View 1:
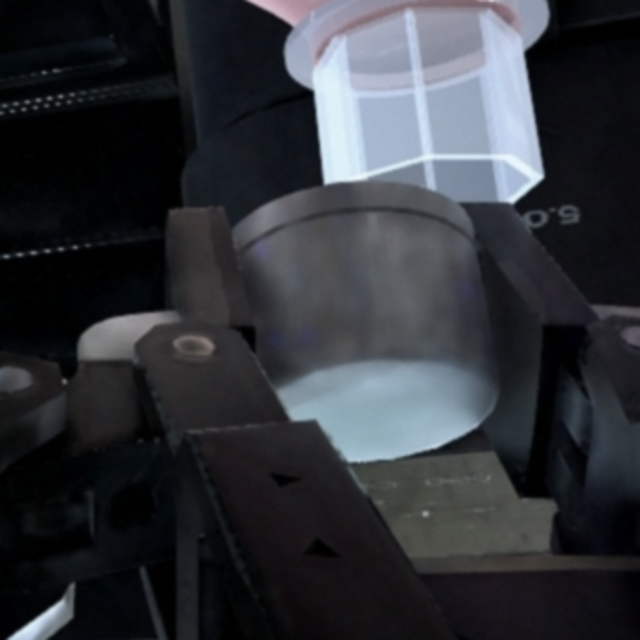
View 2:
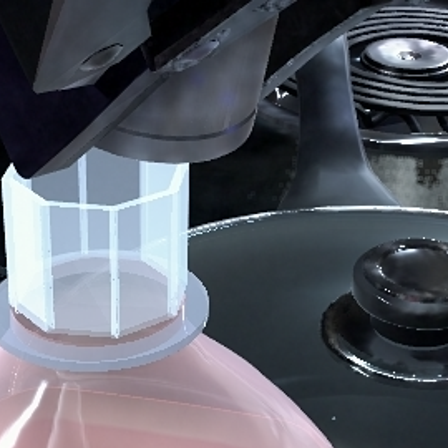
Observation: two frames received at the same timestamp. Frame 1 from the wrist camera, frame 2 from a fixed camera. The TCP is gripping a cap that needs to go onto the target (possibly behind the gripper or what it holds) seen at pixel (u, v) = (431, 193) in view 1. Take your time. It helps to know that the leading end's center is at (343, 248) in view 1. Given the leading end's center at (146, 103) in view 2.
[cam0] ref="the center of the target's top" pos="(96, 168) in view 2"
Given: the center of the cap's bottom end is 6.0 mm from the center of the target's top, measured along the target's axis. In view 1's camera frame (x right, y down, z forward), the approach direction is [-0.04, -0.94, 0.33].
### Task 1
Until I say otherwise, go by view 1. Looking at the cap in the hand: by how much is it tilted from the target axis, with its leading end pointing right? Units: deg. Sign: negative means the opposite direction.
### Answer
-2

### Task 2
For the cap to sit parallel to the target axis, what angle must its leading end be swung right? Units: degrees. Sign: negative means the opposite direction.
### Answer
2

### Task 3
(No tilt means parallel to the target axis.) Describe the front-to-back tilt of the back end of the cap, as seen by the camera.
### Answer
Leaning toward the camera

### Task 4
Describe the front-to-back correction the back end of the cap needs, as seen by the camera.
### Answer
Leaning away from the camera
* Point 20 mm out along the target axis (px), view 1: (453, 345)
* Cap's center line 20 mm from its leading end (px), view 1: (364, 388)
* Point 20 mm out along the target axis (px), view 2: (93, 29)
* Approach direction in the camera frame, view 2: [-0.02, 0.83, 0.56]
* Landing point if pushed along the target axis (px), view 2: (146, 142)
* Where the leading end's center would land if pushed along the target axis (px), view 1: (337, 204)

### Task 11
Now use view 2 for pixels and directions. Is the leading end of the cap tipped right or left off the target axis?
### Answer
Left

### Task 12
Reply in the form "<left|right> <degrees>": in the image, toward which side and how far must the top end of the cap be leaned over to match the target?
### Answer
left 10
